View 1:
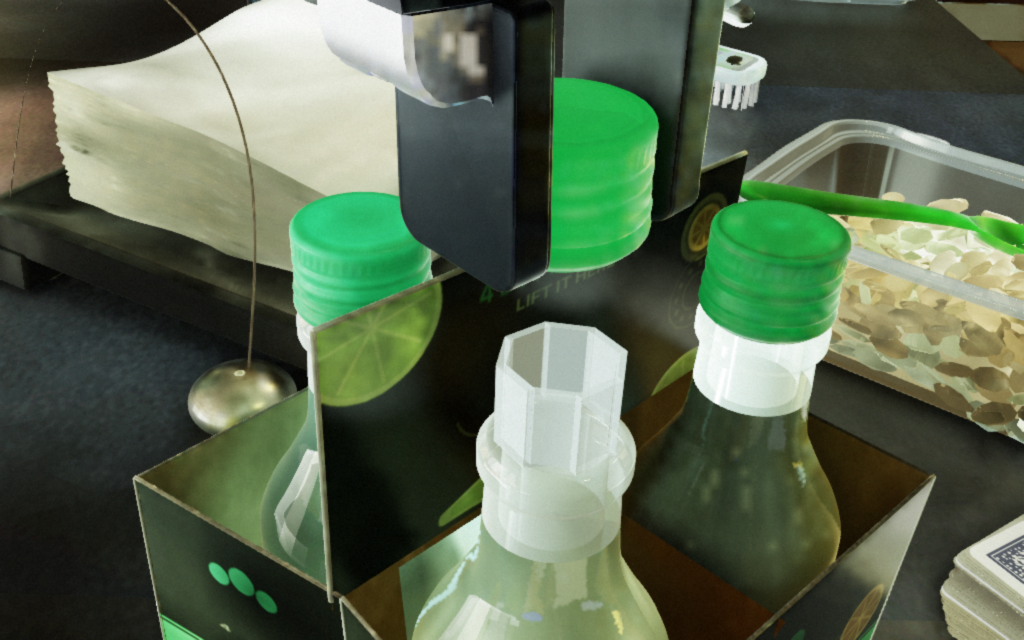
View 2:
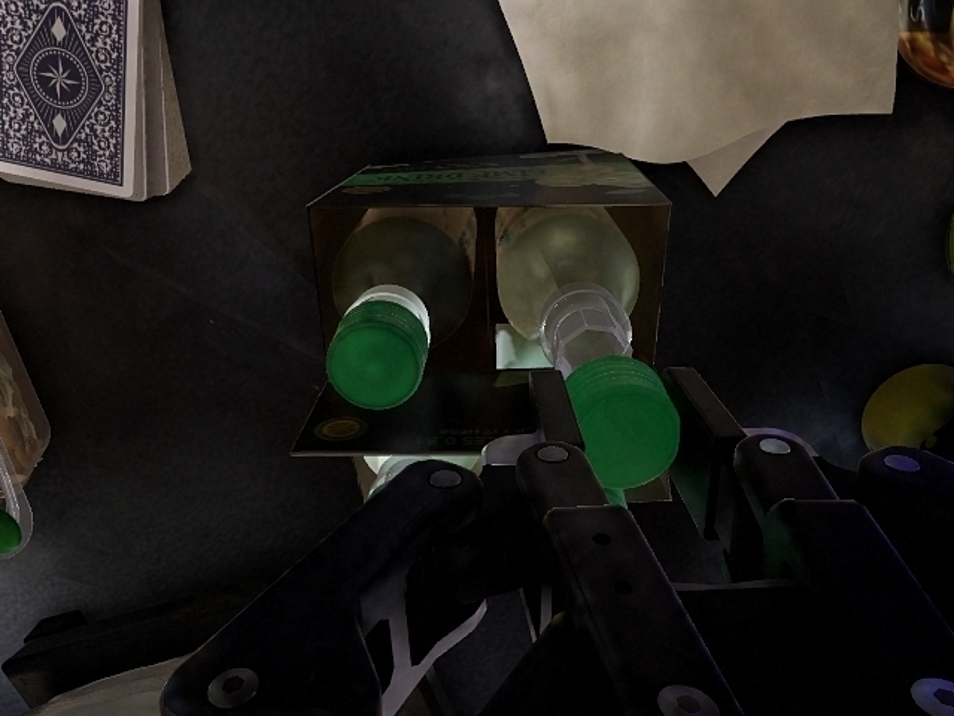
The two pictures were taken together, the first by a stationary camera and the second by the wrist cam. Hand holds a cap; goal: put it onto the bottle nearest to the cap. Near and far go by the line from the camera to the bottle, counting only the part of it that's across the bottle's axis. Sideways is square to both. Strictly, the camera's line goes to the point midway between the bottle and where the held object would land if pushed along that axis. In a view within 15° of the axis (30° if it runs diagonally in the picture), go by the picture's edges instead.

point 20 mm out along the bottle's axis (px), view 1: (571, 239)
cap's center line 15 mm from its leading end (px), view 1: (561, 130)

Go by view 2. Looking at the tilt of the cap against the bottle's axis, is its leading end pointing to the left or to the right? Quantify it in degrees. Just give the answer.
left, 1 degree

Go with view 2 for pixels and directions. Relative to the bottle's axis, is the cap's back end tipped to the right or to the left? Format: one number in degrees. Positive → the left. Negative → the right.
-1
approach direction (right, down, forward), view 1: [-0.03, 0.84, 0.54]
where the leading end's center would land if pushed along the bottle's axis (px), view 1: (549, 354)

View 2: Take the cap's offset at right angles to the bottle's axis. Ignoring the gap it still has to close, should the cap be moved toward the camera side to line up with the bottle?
Yes

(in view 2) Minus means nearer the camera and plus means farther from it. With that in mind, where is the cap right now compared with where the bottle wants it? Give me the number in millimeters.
+2 mm
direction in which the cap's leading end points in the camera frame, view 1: [-0.02, 0.83, 0.56]
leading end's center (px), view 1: (556, 230)
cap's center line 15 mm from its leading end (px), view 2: (621, 434)
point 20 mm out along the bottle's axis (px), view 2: (605, 393)
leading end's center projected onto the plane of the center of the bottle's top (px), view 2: (596, 367)
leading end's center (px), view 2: (609, 403)
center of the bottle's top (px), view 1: (562, 358)
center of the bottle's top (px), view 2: (593, 360)
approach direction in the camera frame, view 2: [0.01, -0.39, 0.92]
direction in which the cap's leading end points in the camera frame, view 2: [-0.01, -0.38, 0.92]

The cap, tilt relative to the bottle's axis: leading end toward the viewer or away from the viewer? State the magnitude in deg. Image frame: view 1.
away, 1 degree
